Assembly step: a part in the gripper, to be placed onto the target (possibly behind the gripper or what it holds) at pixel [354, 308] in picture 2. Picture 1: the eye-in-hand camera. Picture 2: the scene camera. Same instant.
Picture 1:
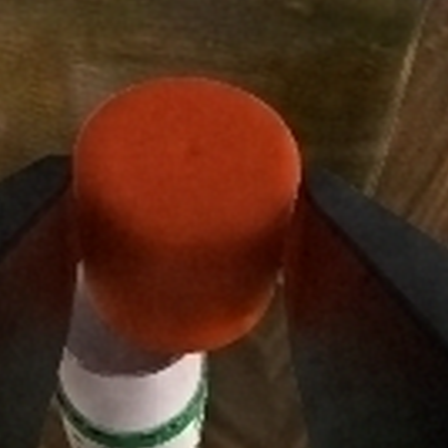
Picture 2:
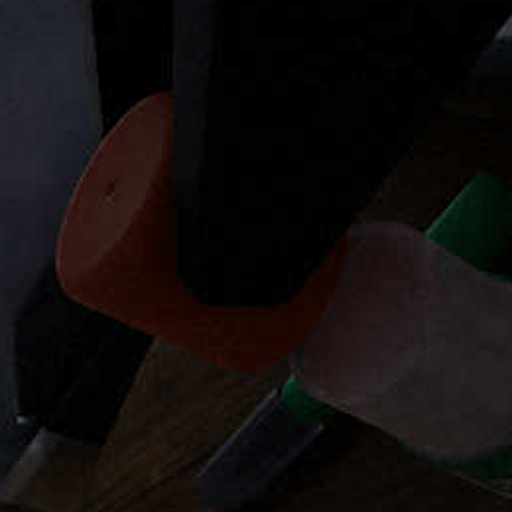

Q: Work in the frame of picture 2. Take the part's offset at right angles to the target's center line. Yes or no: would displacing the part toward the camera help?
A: Yes
